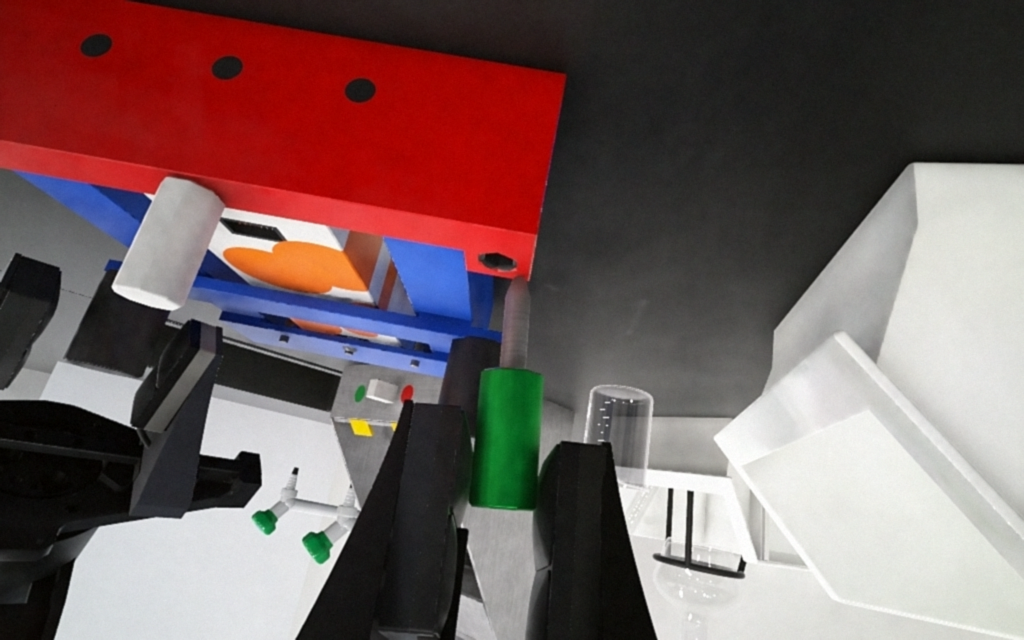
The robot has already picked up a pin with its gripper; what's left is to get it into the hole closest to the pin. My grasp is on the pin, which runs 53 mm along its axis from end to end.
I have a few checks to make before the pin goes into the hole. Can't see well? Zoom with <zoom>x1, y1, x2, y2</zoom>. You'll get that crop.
<zoom>430, 210, 610, 390</zoom>
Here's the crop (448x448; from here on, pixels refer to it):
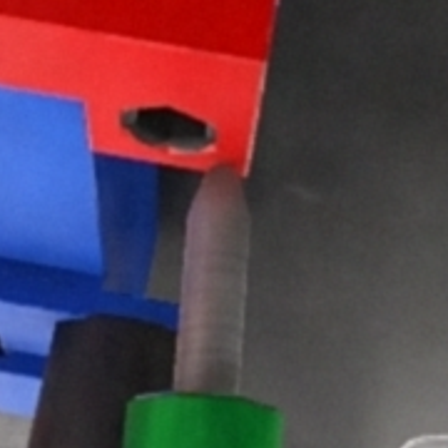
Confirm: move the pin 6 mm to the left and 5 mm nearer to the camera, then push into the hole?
No. Swing the pin's tail end 6.0 degrees to the left, pivoting on its leading end. Then make that move, and slide it straight in.
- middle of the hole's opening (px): (167, 131)
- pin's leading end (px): (222, 168)
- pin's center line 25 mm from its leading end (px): (203, 418)
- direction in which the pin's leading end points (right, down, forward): [0.08, -0.94, 0.32]
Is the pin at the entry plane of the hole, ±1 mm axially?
yes
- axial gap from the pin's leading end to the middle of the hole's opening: 1 mm
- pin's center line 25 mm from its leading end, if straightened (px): (175, 414)
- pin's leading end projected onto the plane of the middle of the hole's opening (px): (223, 163)
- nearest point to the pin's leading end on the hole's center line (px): (166, 136)
